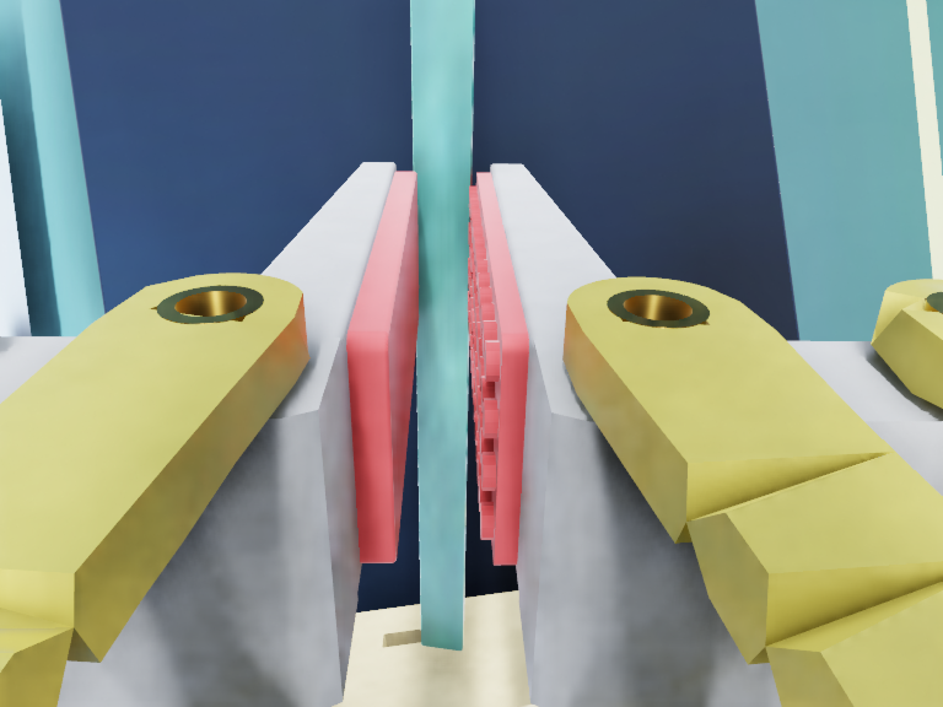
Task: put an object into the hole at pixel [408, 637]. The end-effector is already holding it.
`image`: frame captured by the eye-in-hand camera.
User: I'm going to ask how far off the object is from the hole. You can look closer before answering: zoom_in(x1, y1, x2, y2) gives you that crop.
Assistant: zoom_in(350, 447, 610, 707)
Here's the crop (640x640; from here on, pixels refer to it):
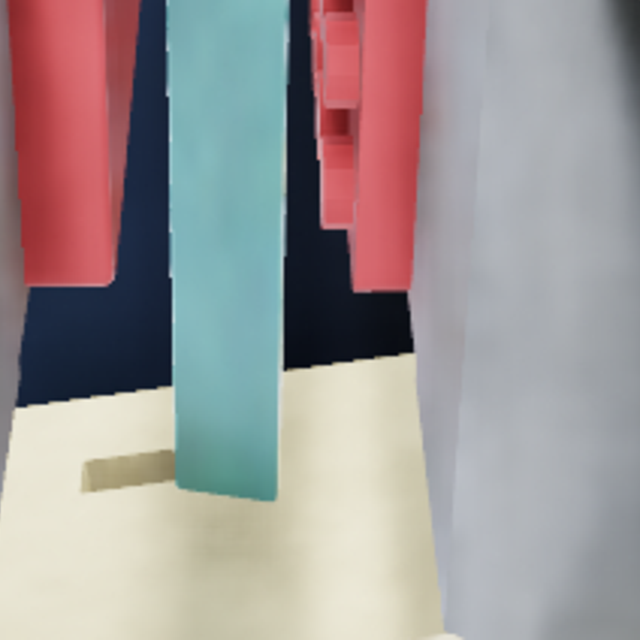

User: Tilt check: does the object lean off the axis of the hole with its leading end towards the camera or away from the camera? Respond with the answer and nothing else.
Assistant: away

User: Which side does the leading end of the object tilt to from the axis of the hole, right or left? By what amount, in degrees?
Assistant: left, 7 degrees

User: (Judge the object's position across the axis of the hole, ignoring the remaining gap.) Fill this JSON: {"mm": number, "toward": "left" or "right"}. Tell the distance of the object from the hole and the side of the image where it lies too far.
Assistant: {"mm": 6.3, "toward": "right"}

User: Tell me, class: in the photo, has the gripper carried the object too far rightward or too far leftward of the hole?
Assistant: It has carried it too far rightward.

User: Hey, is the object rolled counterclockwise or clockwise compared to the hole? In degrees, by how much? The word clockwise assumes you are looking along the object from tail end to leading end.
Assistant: clockwise, 12 degrees

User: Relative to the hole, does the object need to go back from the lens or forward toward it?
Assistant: Back from the lens, 10.8 mm.

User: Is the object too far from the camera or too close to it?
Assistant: Too close to the camera, by 10.8 mm.
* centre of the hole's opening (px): [143, 468]
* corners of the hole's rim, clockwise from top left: [82, 460], [205, 444], [205, 476], [79, 494]
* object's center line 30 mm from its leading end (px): [227, 178]
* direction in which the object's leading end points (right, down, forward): [-0.02, 0.90, 0.44]
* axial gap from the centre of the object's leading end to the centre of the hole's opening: 5.0 mm
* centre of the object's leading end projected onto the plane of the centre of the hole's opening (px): [236, 541]
